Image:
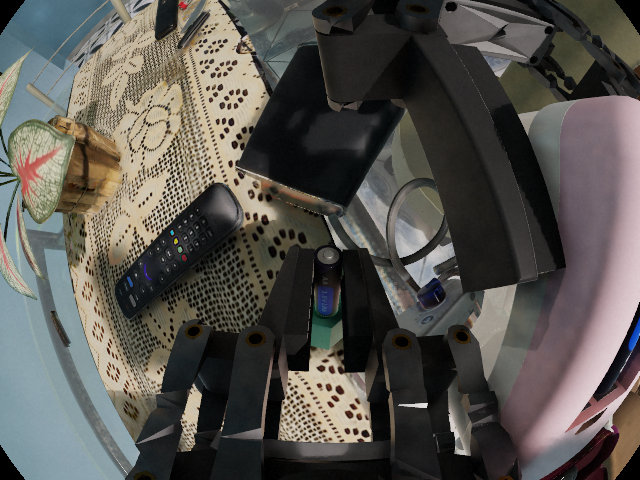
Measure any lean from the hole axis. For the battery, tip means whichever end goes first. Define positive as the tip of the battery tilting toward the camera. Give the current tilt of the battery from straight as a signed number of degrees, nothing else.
-6
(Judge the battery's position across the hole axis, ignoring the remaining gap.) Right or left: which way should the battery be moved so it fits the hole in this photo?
left
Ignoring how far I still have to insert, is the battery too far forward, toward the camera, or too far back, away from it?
It's too far forward.
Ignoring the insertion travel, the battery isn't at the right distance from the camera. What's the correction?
Move it farther from the camera.
